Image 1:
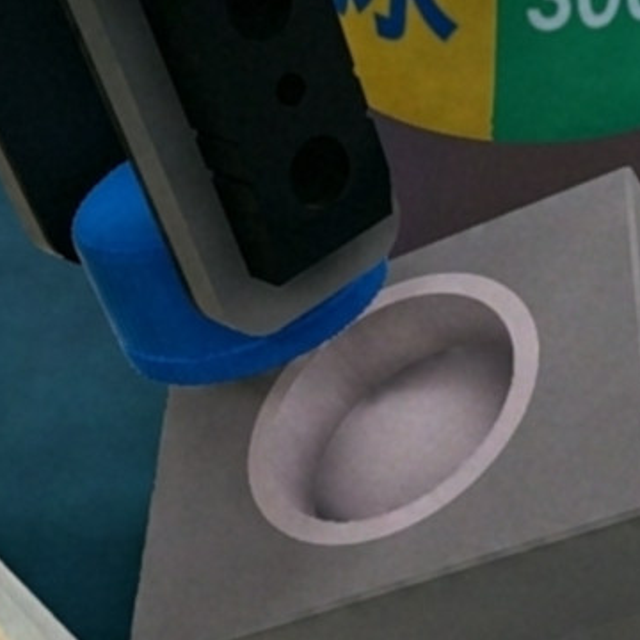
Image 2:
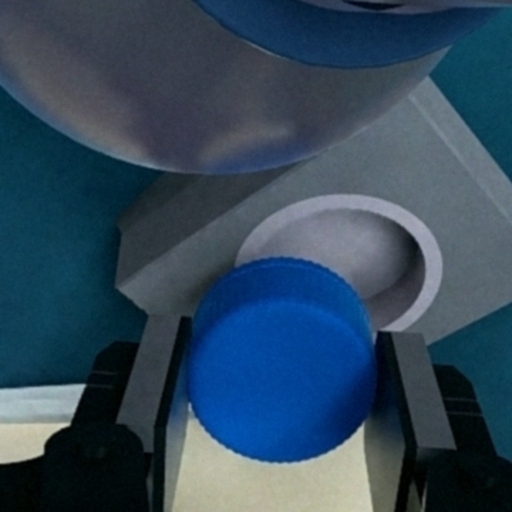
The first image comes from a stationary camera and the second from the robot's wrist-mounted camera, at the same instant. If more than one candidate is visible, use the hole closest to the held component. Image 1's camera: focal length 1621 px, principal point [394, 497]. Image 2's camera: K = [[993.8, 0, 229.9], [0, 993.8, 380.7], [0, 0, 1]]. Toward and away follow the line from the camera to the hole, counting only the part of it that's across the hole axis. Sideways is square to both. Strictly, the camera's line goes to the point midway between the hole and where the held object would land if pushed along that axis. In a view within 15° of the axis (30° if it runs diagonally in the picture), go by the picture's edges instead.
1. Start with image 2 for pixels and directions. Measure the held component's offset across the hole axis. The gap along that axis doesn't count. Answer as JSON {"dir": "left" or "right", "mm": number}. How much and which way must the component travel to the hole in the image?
{"dir": "right", "mm": 10.5}

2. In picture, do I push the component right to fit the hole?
Yes

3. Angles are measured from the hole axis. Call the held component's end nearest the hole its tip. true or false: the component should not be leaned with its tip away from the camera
true

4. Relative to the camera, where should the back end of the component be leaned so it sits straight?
Away from the camera

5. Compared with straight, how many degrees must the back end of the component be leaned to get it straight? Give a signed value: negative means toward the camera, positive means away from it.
+18°
